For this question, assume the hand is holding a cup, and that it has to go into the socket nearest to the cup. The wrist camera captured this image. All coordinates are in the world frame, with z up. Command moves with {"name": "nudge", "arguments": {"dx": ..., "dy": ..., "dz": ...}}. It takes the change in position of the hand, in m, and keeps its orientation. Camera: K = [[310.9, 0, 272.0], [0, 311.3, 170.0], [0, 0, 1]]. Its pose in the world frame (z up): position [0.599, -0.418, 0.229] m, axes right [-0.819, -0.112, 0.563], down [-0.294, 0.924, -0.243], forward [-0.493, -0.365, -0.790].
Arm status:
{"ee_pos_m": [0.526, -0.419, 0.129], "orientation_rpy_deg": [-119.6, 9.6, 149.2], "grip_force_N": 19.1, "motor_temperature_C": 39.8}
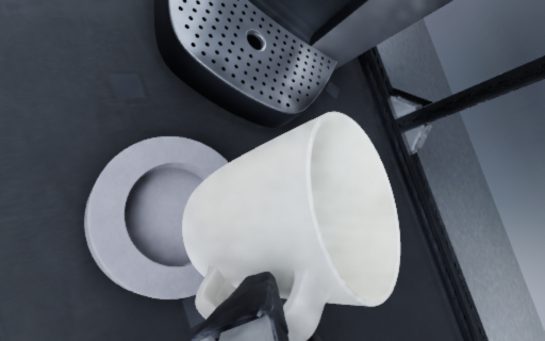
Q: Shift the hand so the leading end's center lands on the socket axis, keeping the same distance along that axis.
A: {"name": "nudge", "arguments": {"dx": 0.016, "dy": -0.012, "dz": 0.000}}
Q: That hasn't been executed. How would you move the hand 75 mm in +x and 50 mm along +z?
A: {"name": "nudge", "arguments": {"dx": 0.075, "dy": 0.000, "dz": 0.050}}
